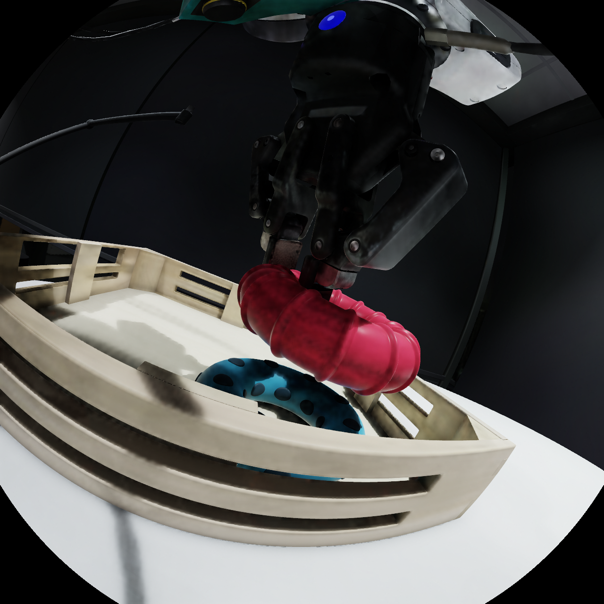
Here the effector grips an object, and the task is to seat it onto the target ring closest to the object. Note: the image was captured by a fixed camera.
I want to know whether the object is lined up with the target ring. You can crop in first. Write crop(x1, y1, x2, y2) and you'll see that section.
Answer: crop(170, 140, 500, 470)
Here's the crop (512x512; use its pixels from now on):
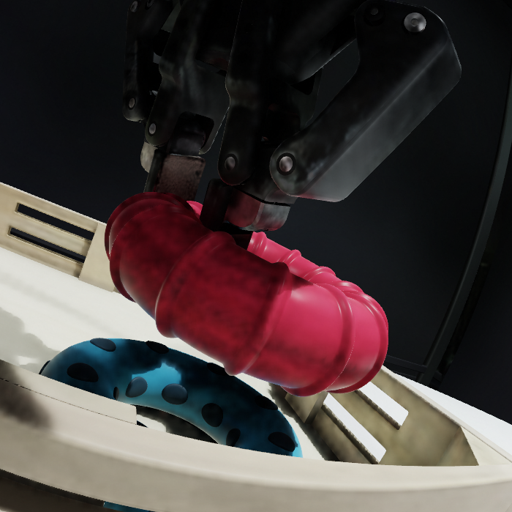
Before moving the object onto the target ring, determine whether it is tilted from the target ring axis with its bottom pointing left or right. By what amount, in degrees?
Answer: left, 4°
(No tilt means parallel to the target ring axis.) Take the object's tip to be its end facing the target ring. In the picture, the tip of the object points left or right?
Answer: left
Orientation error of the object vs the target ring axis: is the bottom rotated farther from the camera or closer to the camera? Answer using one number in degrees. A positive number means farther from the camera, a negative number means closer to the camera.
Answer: +5
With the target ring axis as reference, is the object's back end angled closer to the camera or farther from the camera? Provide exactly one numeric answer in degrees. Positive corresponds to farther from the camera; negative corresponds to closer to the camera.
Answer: -5
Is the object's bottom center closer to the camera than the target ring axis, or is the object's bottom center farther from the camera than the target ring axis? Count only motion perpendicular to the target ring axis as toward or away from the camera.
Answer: farther
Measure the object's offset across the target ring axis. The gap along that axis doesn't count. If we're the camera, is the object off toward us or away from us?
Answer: away from us
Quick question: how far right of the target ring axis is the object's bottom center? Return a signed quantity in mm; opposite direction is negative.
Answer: +3.8
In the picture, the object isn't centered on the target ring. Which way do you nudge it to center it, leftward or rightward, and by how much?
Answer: Leftward, 3.8 mm
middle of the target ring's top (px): [187, 390]
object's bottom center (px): [230, 321]
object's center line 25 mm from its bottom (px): [265, 254]
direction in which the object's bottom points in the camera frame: [-0.43, 0.89, 0.17]
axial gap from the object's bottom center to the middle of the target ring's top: 26.9 mm
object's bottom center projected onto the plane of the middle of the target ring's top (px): [199, 390]
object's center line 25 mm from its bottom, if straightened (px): [260, 251]
